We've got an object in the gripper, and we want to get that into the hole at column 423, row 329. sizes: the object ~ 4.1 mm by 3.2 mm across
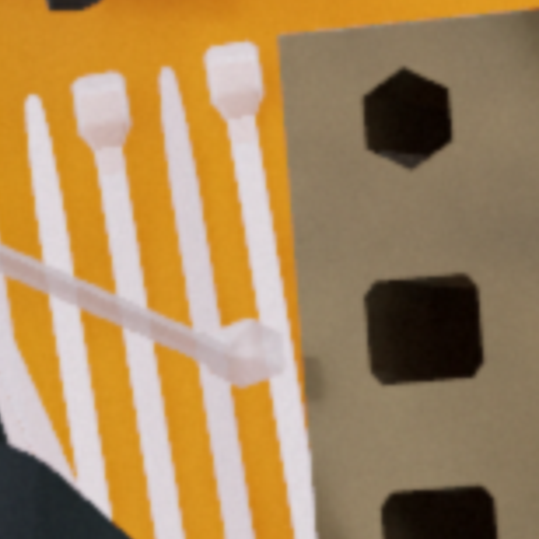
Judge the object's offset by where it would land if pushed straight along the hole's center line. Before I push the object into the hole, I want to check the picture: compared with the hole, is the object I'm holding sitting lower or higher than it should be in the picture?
lower
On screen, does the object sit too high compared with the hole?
No
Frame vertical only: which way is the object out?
Toward the bottom
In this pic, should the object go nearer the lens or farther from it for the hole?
Nearer
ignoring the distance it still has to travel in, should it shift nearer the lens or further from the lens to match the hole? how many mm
nearer the lens, 10 mm
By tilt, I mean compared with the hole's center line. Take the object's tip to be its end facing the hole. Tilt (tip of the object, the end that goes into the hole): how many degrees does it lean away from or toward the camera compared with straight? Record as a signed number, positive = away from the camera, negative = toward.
-20°
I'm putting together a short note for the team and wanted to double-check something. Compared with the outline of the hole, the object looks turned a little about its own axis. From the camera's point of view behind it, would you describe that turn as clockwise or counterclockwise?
Counterclockwise
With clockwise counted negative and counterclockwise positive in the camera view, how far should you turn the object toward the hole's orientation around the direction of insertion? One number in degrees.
-10°
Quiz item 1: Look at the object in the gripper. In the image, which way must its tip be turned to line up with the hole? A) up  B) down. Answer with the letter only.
A
